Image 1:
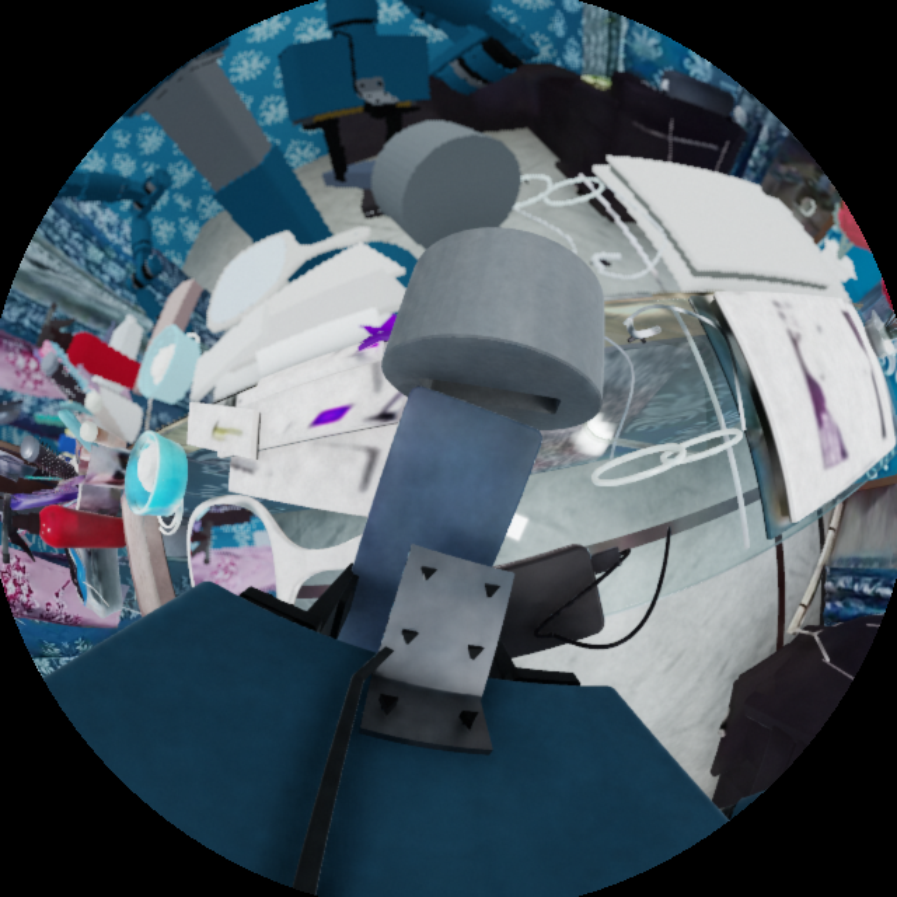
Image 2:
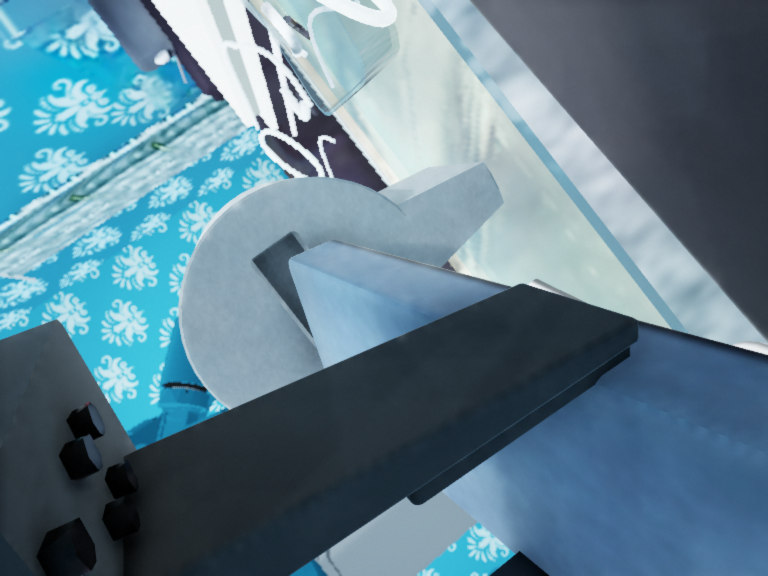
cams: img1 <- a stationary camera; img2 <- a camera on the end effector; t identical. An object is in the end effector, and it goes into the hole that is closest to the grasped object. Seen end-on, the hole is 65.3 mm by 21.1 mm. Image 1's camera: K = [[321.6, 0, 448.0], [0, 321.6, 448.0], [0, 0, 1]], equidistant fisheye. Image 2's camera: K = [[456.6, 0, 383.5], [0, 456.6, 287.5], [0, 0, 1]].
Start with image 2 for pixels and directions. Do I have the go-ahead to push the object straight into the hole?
No. Tilt the object's tail end 15° left, pivoting on its leading end. Turn it 16° counterclockwise, as seen from its tail end. Move the object 2.8 mm left and 2.9 mm up in the image. Then guide it straight in.
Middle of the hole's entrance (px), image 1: (489, 396)
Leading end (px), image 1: (478, 408)
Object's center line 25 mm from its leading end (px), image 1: (460, 458)
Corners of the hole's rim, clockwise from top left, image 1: (418, 377), (561, 399), (554, 414), (428, 394)
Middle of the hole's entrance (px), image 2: (321, 311)
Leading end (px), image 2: (332, 322)
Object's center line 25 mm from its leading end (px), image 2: (366, 342)
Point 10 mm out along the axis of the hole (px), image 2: (326, 318)
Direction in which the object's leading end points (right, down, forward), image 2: [-0.56, -0.21, 0.80]
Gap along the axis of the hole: 6.5 mm
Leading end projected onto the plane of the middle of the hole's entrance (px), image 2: (328, 318)
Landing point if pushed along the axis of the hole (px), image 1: (481, 395)
